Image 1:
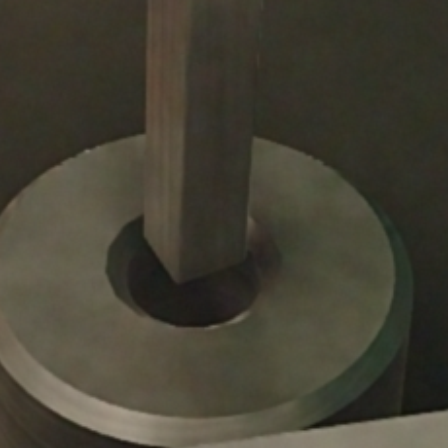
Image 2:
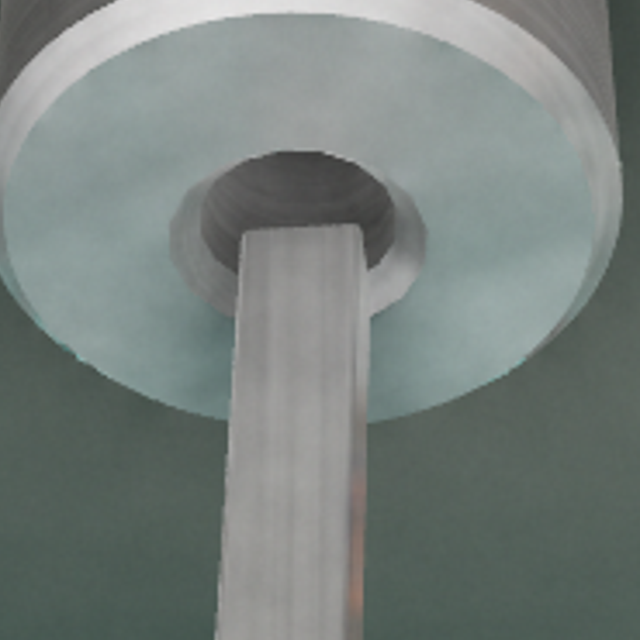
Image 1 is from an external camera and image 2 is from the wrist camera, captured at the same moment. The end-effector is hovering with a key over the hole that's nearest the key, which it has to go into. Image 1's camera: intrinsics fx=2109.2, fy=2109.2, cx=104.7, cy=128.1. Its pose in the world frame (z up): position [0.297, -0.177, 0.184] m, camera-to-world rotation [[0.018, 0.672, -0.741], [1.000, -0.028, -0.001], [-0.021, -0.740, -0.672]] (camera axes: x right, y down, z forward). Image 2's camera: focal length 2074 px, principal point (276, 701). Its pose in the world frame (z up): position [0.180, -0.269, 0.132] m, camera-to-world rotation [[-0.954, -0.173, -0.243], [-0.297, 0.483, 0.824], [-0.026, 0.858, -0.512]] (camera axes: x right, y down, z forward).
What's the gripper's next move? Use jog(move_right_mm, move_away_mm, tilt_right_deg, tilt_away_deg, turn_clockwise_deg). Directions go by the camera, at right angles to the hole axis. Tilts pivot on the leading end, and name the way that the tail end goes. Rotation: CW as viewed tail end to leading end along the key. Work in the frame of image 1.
jog(0.0, -0.7, -1, 0, 0)
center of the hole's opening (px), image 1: (193, 264)
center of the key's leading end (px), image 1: (194, 250)
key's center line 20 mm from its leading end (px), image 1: (200, 101)
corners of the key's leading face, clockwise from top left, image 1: (141, 236), (211, 212), (248, 263), (176, 289)
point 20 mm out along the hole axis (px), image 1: (195, 115)
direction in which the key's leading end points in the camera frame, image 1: [0.00, 0.73, 0.68]
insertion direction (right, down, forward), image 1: [0.02, 0.74, 0.67]
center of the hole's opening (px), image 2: (297, 245)
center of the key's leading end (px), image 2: (307, 261)
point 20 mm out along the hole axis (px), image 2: (291, 479)
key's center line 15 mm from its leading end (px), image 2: (299, 437)
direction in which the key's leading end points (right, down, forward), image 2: [0.04, -0.87, 0.50]
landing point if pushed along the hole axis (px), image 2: (307, 248)
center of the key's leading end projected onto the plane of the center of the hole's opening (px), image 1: (194, 258)
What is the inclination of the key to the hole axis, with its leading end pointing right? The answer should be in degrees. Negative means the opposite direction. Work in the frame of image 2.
1
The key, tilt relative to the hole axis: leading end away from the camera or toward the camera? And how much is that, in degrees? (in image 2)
1 deg toward
